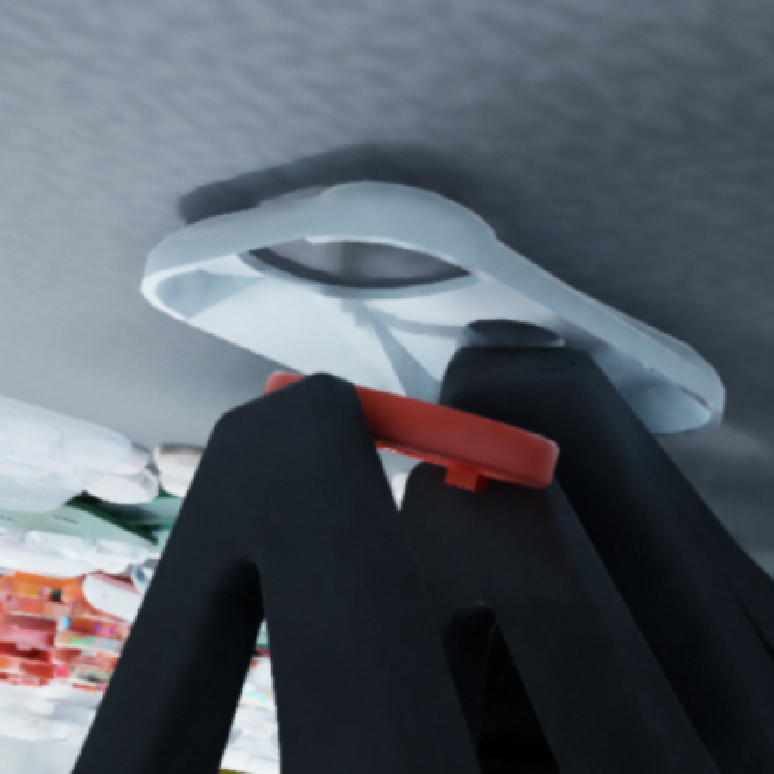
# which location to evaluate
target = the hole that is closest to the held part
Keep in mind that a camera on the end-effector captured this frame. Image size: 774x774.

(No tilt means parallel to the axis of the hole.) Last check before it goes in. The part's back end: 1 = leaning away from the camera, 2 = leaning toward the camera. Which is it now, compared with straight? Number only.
1
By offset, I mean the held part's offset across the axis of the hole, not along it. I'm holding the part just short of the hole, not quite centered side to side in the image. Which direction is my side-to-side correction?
Rightward.
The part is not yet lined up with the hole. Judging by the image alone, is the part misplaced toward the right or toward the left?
Toward the left
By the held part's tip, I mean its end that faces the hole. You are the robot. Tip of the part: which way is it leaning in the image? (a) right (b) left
a
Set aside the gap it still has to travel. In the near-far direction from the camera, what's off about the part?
It's too near the camera.
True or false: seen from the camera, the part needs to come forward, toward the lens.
False
